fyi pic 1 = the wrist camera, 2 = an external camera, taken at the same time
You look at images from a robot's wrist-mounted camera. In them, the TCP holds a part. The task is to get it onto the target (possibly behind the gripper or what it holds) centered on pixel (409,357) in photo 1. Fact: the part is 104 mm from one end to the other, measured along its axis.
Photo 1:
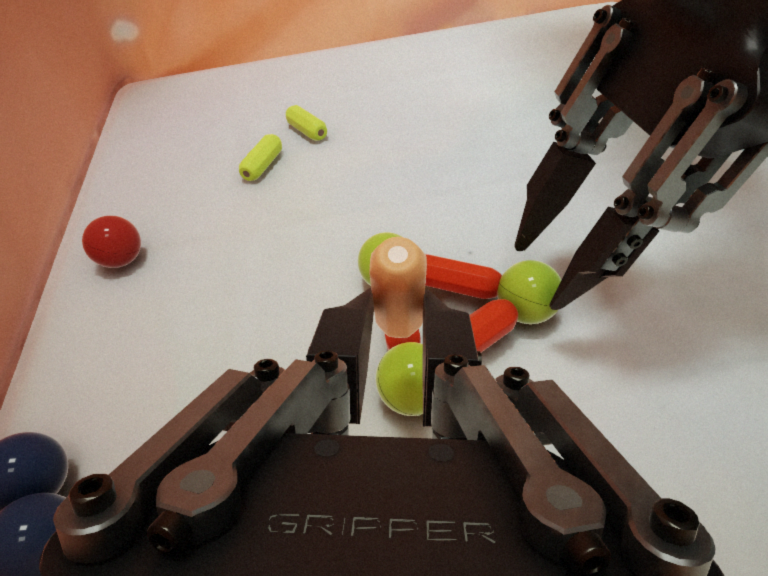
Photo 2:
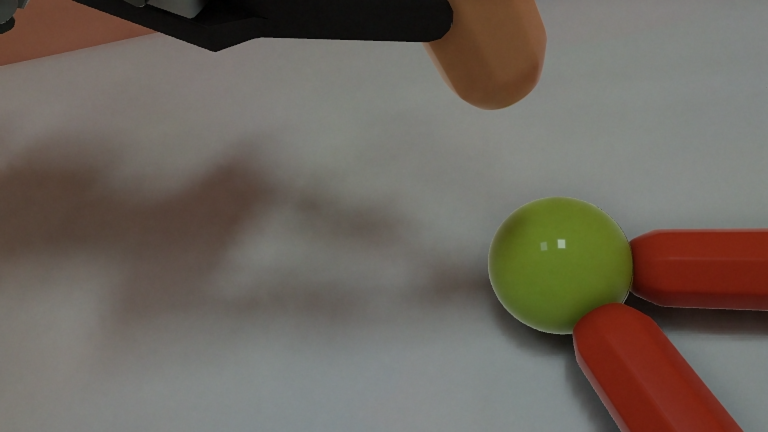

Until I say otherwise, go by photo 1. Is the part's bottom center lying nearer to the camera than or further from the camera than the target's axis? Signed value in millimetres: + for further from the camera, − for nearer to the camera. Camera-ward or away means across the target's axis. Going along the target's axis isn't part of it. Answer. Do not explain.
-2
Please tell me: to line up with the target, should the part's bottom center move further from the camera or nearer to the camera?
further
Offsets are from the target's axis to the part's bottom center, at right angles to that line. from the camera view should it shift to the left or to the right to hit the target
to the right
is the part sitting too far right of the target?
no
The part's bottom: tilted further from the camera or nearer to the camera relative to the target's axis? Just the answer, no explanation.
further
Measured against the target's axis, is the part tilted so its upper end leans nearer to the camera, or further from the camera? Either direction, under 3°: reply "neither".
nearer
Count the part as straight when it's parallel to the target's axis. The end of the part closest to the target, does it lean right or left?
It leans left.
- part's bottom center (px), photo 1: (400, 346)
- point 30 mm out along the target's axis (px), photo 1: (406, 313)
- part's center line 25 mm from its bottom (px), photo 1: (399, 323)
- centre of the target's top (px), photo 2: (558, 223)
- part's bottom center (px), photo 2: (550, 178)
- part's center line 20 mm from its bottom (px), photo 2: (518, 112)
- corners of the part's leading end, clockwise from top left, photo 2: (489, 182), (563, 129), (623, 174), (535, 234)
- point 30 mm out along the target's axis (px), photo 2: (560, 123)
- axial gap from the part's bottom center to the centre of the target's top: 11 mm
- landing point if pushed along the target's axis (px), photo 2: (550, 209)
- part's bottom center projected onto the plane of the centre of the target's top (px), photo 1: (401, 361)
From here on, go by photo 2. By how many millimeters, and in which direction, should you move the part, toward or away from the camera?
4 mm toward the camera
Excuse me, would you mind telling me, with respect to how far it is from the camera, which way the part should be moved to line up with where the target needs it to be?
Nearer the camera
